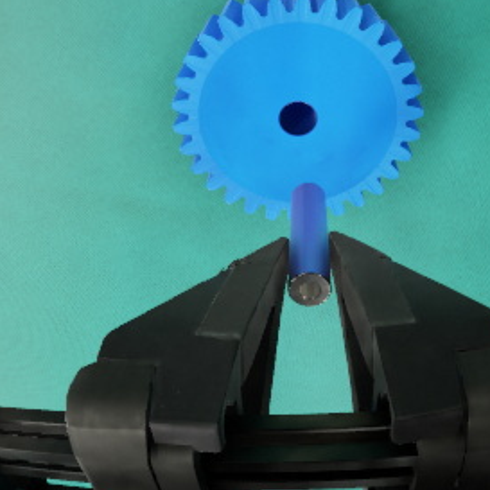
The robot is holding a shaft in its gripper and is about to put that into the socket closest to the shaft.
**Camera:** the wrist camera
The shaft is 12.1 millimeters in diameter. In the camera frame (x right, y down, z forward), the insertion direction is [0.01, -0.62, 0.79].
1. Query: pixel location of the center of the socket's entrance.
(298, 118)
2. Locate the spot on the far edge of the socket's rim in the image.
(298, 135)
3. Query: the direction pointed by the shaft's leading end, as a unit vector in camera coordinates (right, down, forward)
[0.03, -0.56, 0.83]
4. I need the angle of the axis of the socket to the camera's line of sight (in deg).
24°
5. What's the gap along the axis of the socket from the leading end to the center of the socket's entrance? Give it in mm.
27.7 mm
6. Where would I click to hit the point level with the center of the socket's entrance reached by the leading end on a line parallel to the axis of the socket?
(306, 160)
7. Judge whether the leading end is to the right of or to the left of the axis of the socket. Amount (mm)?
right, 2.4 mm
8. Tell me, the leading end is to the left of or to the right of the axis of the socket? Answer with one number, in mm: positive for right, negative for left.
+2.4
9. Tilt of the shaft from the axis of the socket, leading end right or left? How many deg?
right, 1°
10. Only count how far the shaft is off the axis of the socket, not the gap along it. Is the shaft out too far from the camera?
Yes
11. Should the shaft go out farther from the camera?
No
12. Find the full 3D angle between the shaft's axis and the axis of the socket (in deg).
4°
